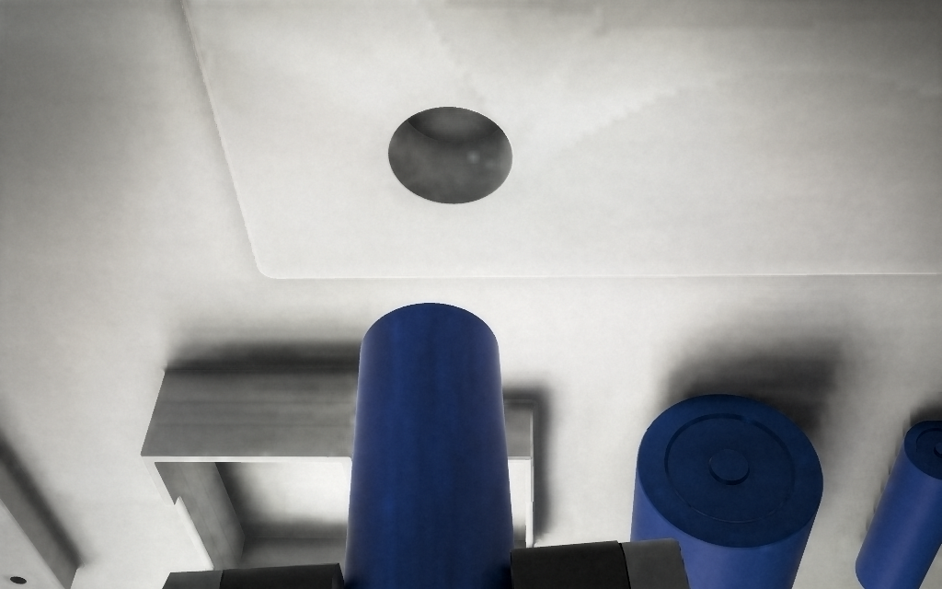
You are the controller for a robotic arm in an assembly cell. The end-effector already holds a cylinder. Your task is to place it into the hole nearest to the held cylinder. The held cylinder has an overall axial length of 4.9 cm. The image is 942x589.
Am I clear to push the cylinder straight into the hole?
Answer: Not yet. Tilt the cylinder's tail end 3 degrees left and 8 degrees farther from the camera, pivoting on its leading end. Move the cylinder 0.6 mm right and 2.0 mm closer to the camera. Then slide it straight in.
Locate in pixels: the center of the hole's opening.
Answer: (450, 157)
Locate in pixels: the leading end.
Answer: (429, 352)
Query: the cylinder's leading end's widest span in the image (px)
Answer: 138 px
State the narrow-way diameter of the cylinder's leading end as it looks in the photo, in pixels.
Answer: 101 px
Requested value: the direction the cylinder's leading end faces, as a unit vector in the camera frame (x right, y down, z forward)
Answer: [-0.03, -0.64, 0.77]
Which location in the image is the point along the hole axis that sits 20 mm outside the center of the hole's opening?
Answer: (442, 262)
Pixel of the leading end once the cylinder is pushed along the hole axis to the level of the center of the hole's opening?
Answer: (445, 168)
